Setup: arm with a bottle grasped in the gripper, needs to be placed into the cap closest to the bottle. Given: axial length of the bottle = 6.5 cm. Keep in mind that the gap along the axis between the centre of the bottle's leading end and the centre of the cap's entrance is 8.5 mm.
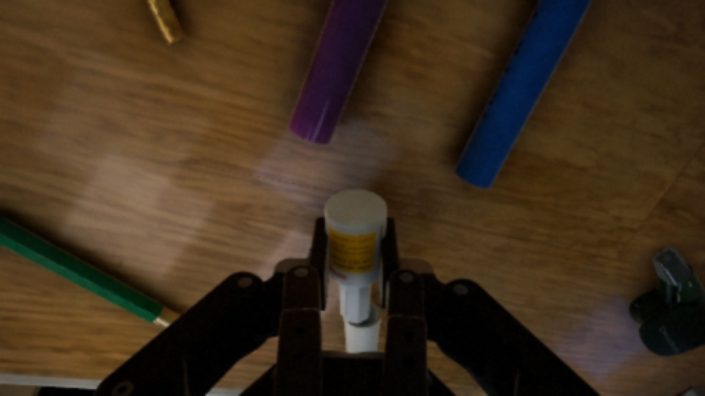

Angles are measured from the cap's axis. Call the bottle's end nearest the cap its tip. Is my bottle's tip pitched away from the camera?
Yes.

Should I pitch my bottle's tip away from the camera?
No.

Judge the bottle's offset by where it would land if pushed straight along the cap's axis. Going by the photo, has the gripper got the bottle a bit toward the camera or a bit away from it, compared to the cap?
A bit toward the camera, 7 mm.

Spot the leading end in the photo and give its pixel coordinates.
[355, 311]

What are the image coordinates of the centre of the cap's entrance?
[362, 313]

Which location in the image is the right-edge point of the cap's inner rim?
[378, 313]

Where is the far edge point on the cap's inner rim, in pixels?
[362, 301]

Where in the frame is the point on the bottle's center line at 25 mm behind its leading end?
[355, 275]

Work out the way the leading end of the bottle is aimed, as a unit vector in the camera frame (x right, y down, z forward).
[0.00, 0.81, 0.58]

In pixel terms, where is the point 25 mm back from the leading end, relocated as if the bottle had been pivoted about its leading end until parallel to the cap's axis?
[355, 272]

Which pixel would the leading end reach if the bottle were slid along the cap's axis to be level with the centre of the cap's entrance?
[355, 323]
